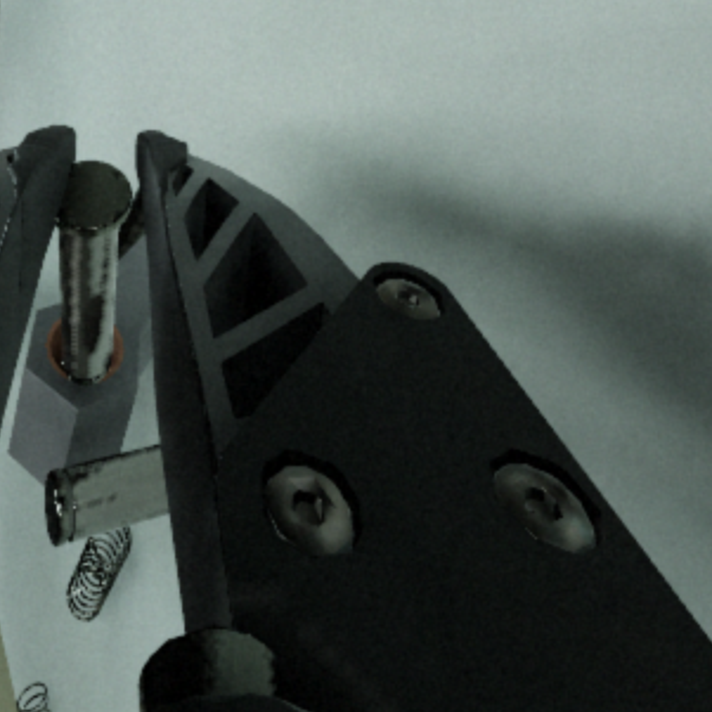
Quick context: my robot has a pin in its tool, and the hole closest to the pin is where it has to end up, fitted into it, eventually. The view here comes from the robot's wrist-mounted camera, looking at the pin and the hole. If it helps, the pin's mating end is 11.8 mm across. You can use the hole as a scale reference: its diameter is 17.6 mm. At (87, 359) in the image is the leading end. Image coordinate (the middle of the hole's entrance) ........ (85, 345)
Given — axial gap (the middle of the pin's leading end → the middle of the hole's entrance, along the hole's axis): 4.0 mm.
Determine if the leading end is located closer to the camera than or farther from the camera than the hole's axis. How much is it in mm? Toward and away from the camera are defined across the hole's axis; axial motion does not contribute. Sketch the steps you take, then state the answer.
Leading end at (87, 359), hole at (85, 345)
Gap along the axis ≈ 4.0 mm
Pushed straight in, it lands at (84, 371)
Its miss has a component of 25.8 px closer to the camera
Scale that way ≈ 3.82 px/mm
Offset = 25.8 / 3.82 = 6.8 mm
Final answer: Closer, 6.8 mm

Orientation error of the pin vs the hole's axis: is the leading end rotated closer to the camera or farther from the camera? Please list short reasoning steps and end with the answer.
Leading end at (87, 359)
50 mm back along its center line: (88, 221)
If it were straight, that would be at (127, 187)
The difference has a component of 35.7 px closer to the camera
At about 3.35 px/mm, that's 35.7 / 3.35 = 10.7 mm
Its back end leans asin(10.7 / 50) = 12° that way, so its leading end points farther from the camera
Final answer: Farther

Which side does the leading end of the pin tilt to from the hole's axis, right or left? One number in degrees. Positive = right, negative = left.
7

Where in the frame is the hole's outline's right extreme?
(119, 354)

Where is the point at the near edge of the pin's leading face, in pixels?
(81, 386)

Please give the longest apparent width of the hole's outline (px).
70 px

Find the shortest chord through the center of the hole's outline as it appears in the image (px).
64 px

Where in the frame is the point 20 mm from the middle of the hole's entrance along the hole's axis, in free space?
(99, 284)

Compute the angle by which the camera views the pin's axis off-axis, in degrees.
27 deg
